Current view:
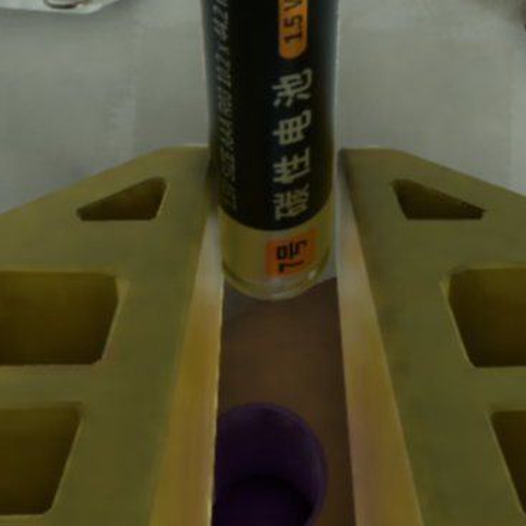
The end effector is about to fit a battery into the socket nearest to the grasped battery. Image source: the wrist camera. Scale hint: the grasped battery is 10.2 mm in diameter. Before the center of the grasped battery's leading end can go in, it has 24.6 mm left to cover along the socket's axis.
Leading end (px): [273, 256]
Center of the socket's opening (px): [258, 474]
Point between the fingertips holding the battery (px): [273, 183]
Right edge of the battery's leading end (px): [328, 253]
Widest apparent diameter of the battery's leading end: 112 px
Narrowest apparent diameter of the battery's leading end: 103 px
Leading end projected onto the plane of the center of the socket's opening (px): [276, 392]

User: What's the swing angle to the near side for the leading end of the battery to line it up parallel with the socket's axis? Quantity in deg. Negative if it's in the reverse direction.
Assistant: -1

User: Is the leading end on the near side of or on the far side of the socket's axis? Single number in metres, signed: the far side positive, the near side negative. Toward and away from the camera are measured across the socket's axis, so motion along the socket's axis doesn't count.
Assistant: 0.008

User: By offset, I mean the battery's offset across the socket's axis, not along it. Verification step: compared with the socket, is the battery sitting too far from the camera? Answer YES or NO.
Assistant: YES

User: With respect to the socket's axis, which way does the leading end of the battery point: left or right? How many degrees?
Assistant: 1° left
